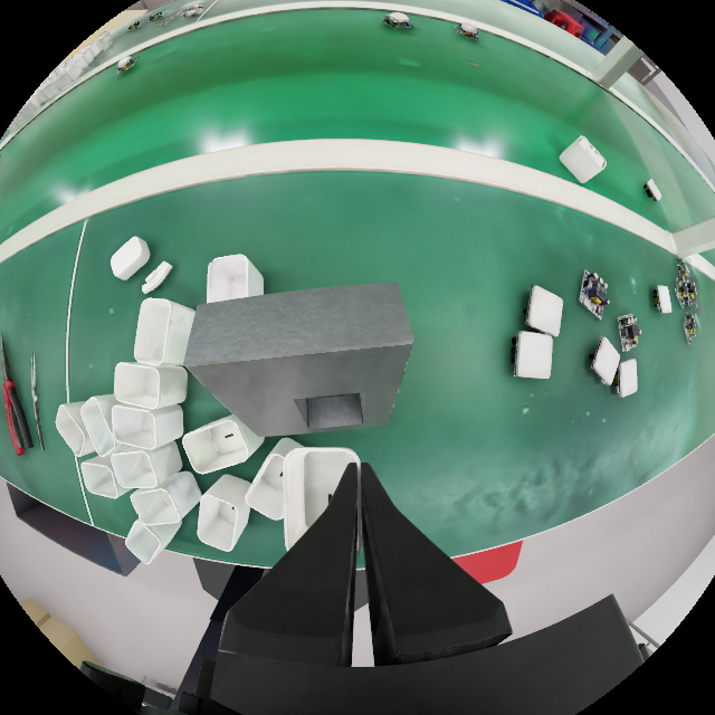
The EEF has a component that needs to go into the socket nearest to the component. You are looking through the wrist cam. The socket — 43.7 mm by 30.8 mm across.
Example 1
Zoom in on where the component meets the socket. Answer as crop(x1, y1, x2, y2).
crop(200, 300, 440, 540)
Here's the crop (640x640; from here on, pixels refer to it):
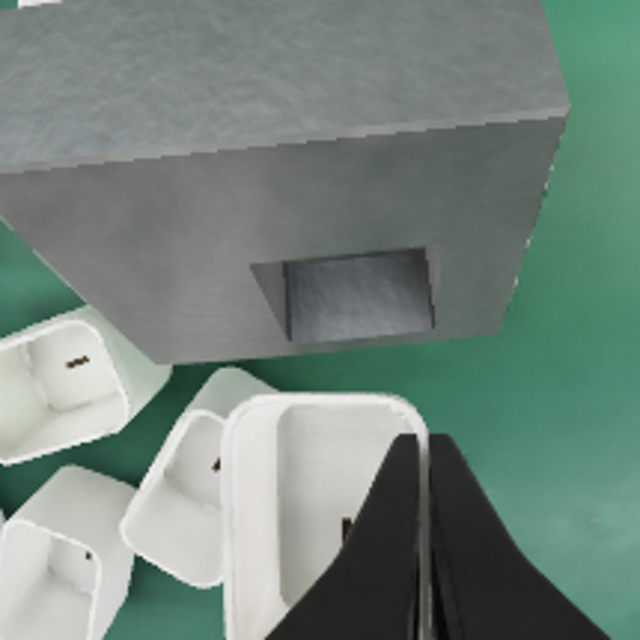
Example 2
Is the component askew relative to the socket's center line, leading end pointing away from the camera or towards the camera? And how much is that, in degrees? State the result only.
towards, 13°
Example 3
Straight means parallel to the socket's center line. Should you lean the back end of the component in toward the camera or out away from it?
toward
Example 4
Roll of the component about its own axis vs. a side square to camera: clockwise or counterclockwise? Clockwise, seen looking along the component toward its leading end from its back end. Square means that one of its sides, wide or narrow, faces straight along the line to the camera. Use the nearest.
counterclockwise
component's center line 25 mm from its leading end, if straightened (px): (350, 543)
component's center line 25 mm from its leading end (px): (338, 541)
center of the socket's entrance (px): (354, 302)
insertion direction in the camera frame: [-0.12, -0.85, 0.51]
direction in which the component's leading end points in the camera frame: [-0.02, -0.95, 0.30]
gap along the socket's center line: 18 mm
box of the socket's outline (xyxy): [248, 244, 442, 344]
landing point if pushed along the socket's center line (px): (327, 290)
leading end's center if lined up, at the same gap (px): (364, 400)
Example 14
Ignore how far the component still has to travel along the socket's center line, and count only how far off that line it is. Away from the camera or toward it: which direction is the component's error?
Toward the camera.
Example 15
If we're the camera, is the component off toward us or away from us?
toward us
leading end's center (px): (336, 393)
